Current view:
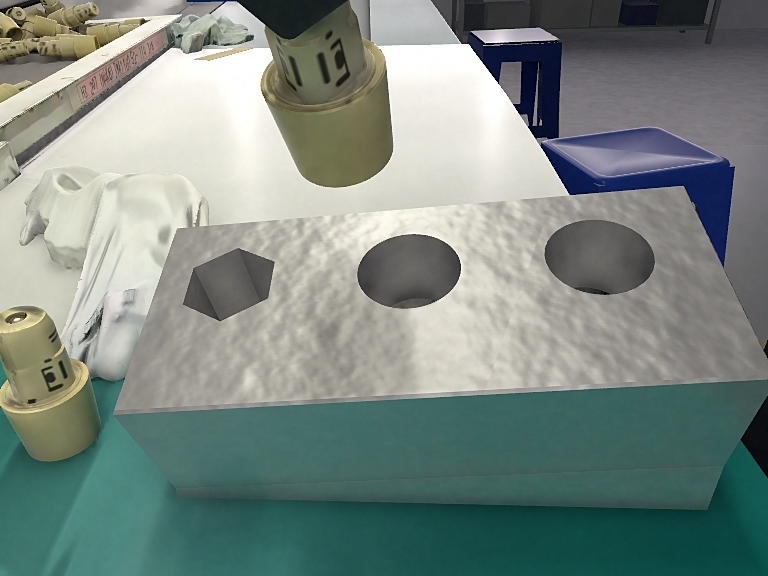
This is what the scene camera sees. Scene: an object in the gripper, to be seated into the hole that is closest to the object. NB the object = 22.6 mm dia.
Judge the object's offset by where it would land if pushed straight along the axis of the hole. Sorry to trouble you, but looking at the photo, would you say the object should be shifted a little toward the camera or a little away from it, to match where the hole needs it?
toward
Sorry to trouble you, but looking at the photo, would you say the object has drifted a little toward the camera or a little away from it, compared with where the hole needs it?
away
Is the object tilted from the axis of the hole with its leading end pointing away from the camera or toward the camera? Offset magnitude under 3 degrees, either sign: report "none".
Away
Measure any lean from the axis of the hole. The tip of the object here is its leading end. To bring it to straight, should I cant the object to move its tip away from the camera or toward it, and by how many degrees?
Tip toward the camera, 7°
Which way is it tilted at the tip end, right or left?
right
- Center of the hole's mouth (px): (408, 269)
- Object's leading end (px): (344, 152)
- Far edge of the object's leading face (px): (339, 120)
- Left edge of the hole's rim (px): (357, 278)
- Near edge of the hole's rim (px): (416, 308)
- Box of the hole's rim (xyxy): [357, 234, 461, 308]
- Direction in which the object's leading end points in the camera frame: [0.15, 0.56, 0.82]
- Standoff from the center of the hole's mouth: 32.9 mm
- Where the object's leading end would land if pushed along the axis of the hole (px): (367, 265)
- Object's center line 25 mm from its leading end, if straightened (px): (320, 32)
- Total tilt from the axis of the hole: 8 degrees
